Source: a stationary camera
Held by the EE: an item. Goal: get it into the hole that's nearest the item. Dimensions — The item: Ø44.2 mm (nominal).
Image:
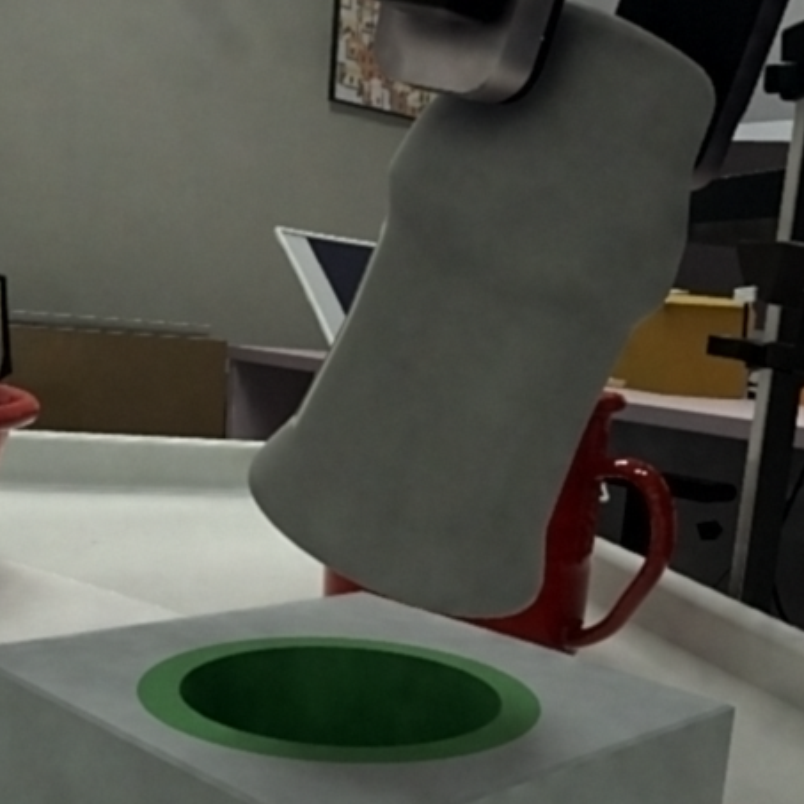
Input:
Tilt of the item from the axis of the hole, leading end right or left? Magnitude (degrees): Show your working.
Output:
Leading end at (394, 531)
50 mm back along its center line: (546, 196)
If it were straight, that would be at (422, 163)
The difference has a component of 120.3 px right
At about 7.69 px/mm, that's 120.3 / 7.69 = 15.6 mm
Its upper end leans asin(15.6 / 50) = 18° that way, so its leading end points left
Answer: 18° left

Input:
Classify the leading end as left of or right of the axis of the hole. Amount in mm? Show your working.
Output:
Leading end at (394, 531), hole at (343, 690)
Gap along the axis ≈ 24.9 mm
Pushed straight in, it lands at (382, 698)
Its miss has a component of 39.7 px right
Scale that way ≈ 6.81 px/mm
Offset = 39.7 / 6.81 = 5.8 mm
Answer: 5.8 mm right

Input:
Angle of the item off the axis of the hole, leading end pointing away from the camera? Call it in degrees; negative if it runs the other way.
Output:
+13
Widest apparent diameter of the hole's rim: 323 px
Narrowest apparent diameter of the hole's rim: 99 px
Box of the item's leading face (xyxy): [245, 453, 535, 620]
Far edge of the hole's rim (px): (348, 647)
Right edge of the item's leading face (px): (535, 585)
